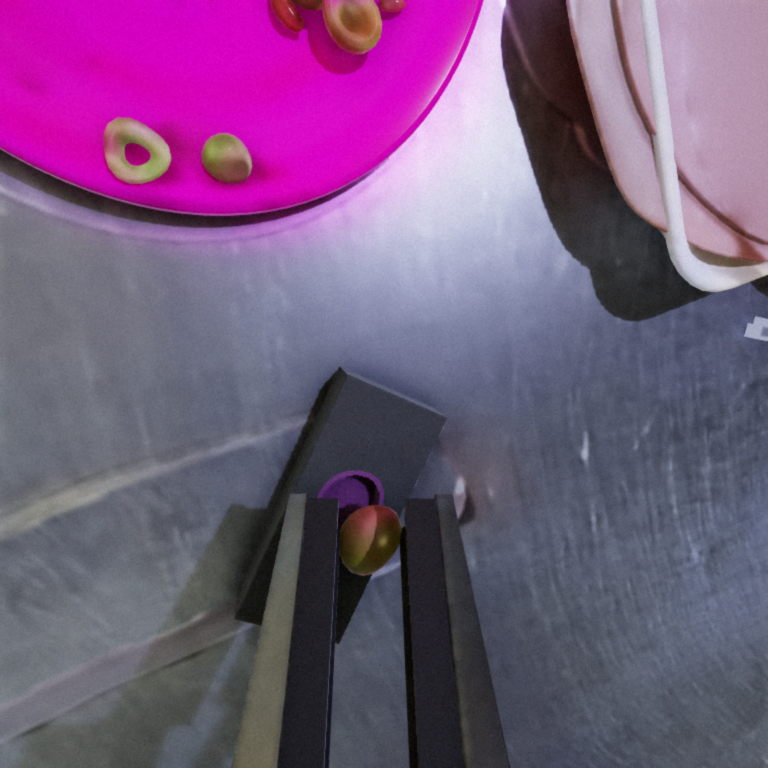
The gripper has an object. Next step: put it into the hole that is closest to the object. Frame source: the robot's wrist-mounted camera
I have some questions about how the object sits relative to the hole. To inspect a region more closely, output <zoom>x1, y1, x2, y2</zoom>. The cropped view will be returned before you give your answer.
<zoom>290, 430, 430, 570</zoom>
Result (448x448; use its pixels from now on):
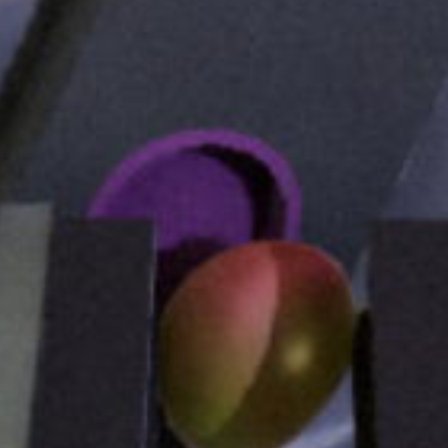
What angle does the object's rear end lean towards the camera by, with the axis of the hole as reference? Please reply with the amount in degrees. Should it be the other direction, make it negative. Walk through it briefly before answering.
Leading end at [250, 334]
10 mm back along its center line: [274, 403]
If it were straight, that would be at [275, 397]
The difference has a component of 5.2 px farther from the camera
At about 10.74 px/mm, that's 5.2 / 10.74 = 0.5 mm
Its rear end leans asin(0.5 / 10) = 3° that way, so its leading end points closer to the camera
So: -3
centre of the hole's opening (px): [191, 247]
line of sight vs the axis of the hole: 28 degrees
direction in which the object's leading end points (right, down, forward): [-0.23, -0.24, 0.94]
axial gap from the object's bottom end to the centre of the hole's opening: 18.0 mm
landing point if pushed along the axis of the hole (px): [213, 243]
